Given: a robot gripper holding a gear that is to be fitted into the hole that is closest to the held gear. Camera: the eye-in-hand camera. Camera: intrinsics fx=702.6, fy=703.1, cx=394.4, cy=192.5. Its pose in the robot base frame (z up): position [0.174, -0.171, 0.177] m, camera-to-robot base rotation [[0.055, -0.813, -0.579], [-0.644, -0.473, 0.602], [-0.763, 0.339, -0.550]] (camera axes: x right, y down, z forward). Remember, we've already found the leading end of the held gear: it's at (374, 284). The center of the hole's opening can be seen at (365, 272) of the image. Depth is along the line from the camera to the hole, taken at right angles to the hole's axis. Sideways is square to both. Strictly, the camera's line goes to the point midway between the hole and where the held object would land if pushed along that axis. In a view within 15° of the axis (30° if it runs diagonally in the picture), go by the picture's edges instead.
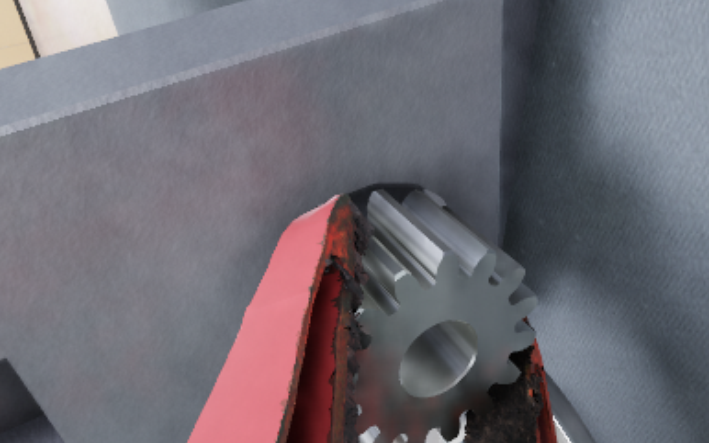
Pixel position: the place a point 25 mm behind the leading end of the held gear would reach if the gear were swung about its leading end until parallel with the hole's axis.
(438, 374)
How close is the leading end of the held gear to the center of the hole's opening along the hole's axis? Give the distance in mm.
4.0 mm
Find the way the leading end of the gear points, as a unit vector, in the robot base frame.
[-0.16, 0.96, -0.22]
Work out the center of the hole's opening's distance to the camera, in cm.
14.4 cm
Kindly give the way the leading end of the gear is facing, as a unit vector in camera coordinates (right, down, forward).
[-0.46, -0.40, 0.79]
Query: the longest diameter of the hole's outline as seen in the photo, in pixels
213 px
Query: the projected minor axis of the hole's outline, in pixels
141 px
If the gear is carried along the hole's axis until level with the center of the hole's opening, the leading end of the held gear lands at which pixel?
(365, 272)
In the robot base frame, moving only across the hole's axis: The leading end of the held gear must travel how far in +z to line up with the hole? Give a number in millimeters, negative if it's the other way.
0.1
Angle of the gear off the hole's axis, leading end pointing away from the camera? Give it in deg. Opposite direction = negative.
8
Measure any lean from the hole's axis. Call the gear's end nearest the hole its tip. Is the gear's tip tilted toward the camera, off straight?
No.
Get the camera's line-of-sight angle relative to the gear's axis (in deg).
42 degrees
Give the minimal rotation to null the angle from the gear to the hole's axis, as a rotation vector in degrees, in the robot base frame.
[0, -2, -9]
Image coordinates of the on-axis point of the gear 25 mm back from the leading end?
(439, 358)
